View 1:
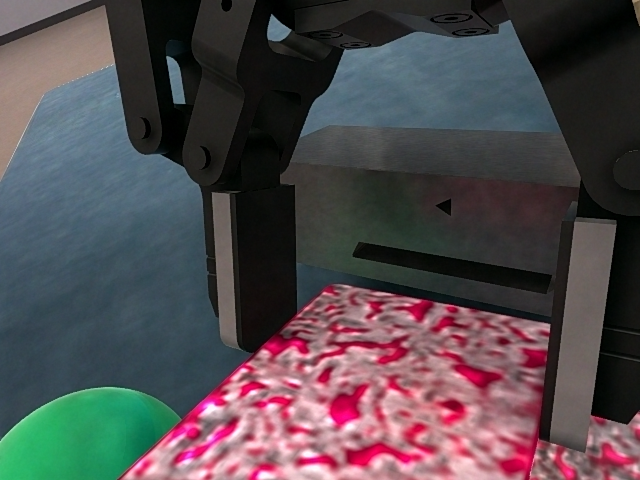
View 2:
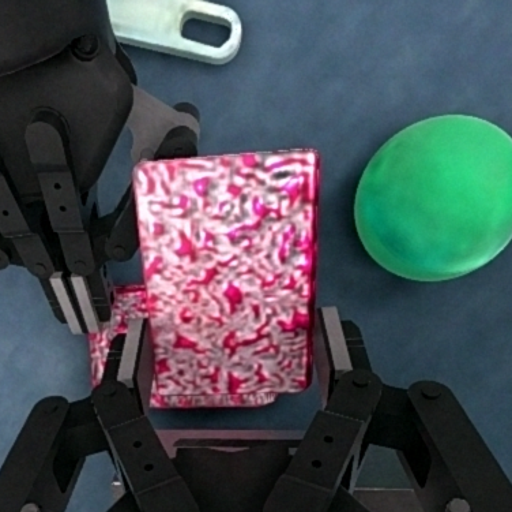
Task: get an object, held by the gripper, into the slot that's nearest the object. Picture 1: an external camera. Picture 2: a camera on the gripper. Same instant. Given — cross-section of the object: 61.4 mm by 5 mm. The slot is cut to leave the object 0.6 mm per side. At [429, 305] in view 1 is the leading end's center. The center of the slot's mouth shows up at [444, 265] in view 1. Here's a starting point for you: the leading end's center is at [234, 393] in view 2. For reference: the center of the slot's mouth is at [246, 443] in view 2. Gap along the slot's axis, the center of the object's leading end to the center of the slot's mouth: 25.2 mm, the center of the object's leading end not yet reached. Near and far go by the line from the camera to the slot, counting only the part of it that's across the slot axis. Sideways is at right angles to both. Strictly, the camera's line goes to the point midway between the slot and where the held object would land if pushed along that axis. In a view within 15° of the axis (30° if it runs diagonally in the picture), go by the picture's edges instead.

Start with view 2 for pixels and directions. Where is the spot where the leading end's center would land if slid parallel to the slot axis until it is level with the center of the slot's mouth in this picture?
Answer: [235, 445]
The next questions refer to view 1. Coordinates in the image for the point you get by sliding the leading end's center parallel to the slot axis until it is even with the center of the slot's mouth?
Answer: [458, 262]
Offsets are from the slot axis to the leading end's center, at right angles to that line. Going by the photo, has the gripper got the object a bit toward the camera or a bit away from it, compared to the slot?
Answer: A bit toward the camera, 3.7 mm.
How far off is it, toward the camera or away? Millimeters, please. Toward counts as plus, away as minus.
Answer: +3.7 mm
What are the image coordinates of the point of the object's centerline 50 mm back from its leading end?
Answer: [331, 450]
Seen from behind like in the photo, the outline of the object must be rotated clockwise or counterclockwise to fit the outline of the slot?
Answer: clockwise
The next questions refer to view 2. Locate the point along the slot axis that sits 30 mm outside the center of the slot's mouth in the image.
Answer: [244, 380]
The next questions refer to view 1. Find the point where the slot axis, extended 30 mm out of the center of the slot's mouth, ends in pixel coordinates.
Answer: [406, 318]
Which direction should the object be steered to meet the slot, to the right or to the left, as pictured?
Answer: It should be steered to the left.
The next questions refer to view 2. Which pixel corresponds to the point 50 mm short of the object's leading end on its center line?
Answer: [229, 272]
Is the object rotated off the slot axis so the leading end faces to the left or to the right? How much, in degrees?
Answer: 0°
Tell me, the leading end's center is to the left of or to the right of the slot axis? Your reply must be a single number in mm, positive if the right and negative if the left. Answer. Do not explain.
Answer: -4.3
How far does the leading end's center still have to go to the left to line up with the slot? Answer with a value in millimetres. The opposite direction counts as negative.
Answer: -4.3
